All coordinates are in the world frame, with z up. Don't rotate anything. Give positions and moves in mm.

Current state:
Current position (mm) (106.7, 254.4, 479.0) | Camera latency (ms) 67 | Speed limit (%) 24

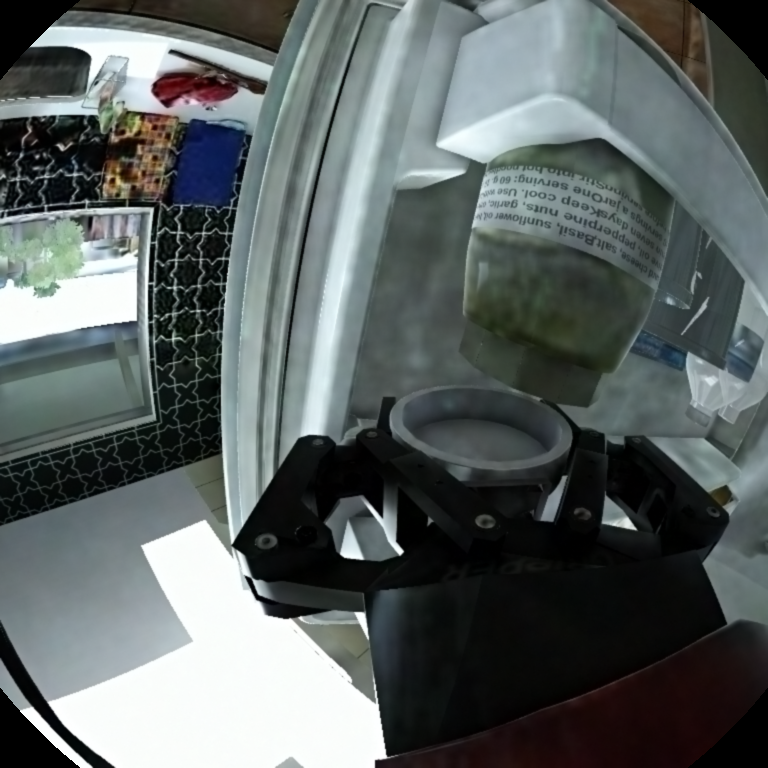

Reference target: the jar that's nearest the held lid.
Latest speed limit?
24%
